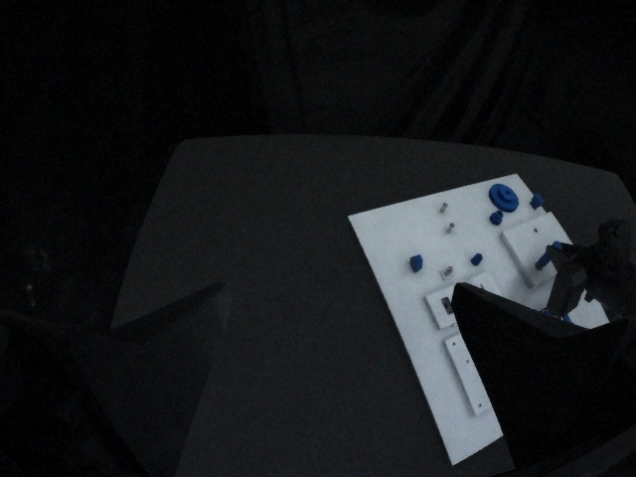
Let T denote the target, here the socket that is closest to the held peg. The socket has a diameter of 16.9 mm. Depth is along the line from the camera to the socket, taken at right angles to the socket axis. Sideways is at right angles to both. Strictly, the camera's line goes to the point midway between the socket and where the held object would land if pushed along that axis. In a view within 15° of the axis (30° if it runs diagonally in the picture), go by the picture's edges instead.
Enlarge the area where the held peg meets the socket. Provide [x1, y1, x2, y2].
[490, 200, 590, 300]
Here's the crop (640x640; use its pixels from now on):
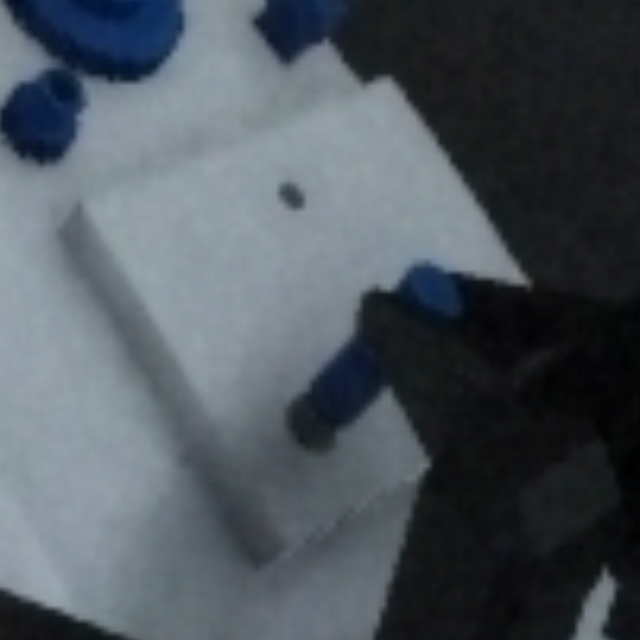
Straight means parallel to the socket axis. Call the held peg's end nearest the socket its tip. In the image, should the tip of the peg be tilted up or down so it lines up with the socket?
up
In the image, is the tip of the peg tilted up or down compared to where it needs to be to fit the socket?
down
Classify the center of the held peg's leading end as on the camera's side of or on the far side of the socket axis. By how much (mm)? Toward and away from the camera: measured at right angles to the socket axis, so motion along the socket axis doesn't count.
Hard to tell from this view: probably between 10.0 mm to the camera's side and 1.0 mm to the far side. A closer look or another angle would help.
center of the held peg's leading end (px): (330, 403)
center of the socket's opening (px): (312, 423)
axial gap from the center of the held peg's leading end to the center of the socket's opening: 12.3 mm
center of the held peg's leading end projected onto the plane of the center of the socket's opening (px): (304, 426)
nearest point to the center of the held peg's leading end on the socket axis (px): (339, 400)
